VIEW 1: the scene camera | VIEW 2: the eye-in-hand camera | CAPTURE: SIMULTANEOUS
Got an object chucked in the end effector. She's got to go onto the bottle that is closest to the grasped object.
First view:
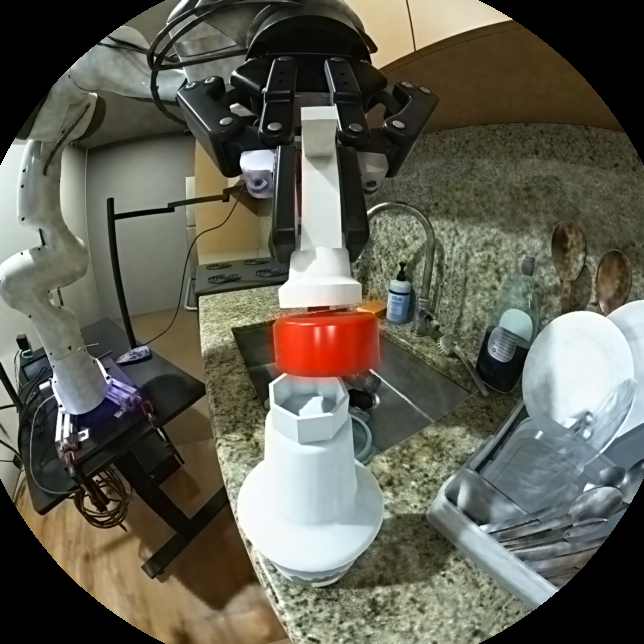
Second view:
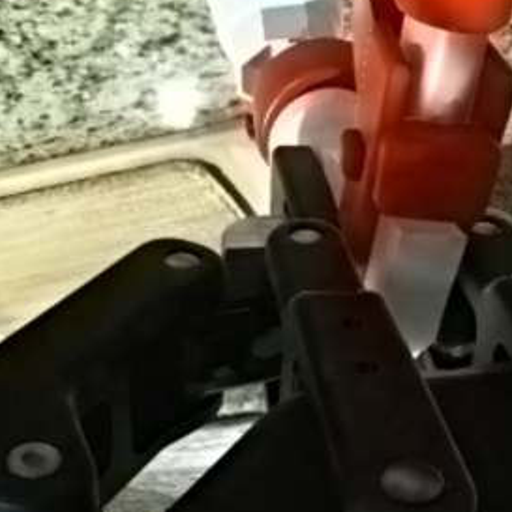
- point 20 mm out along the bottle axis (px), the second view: (298, 139)
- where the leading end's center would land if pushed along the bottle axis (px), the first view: (326, 385)
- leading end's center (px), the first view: (327, 361)
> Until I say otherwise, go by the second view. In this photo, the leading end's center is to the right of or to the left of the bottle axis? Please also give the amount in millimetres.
right, 6.8 mm
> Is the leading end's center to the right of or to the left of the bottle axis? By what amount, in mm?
right, 6.8 mm
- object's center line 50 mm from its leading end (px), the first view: (319, 207)
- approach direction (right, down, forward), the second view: [-0.03, -0.73, 0.68]
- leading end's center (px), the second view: (321, 100)
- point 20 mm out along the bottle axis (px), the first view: (307, 337)
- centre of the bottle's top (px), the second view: (288, 75)
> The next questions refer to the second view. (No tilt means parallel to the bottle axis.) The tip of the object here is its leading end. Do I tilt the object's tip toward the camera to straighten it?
Yes.
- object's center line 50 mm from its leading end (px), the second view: (356, 233)
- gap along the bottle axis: 9.9 mm
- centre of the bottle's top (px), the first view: (307, 390)
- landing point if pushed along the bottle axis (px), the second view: (315, 69)
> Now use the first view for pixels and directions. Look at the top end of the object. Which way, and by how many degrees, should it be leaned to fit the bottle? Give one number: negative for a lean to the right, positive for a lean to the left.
-4°
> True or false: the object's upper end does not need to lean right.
false
